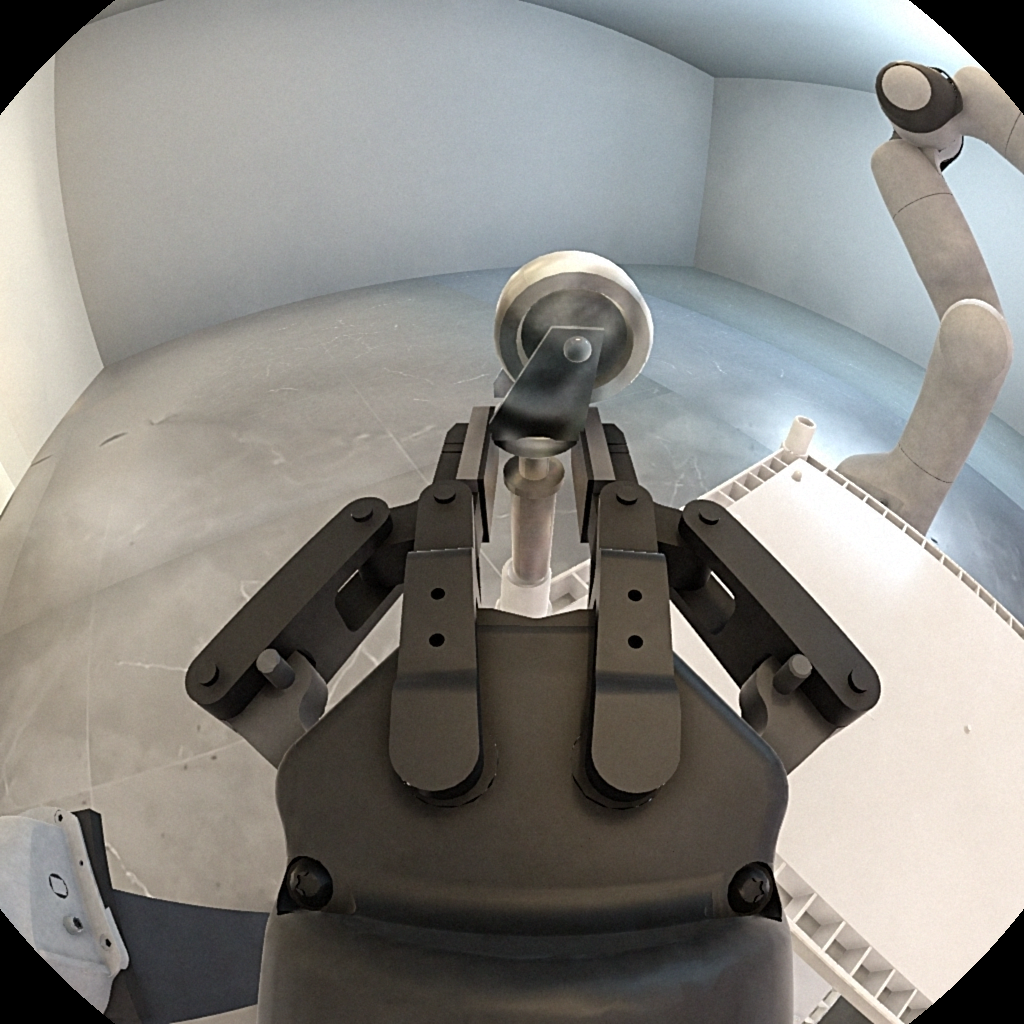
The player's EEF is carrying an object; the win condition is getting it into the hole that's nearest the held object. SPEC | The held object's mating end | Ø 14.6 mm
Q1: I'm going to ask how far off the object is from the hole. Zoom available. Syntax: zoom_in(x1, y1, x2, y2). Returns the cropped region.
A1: zoom_in(450, 450, 640, 640)
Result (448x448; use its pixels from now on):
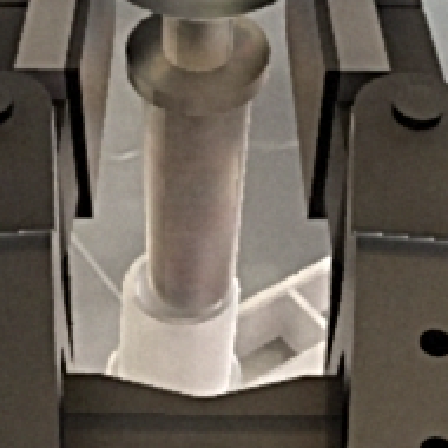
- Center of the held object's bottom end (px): (190, 282)
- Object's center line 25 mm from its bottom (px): (196, 187)
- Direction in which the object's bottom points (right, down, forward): [0.00, 0.67, 0.74]
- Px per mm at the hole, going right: 5.8
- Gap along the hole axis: 2.4 mm
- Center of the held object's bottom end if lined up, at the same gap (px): (182, 274)
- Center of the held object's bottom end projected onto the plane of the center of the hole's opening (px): (190, 291)

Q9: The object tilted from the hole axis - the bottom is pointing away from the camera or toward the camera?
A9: Away

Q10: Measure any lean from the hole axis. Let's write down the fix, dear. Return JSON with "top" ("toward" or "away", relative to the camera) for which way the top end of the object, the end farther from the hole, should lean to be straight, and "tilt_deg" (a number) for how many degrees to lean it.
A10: {"top": "away", "tilt_deg": 7}

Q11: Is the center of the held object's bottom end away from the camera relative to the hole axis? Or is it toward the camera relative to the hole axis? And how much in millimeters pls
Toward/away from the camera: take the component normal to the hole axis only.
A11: Toward, 1.6 mm

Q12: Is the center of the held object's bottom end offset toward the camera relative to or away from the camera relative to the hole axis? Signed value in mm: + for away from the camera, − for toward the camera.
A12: -1.6
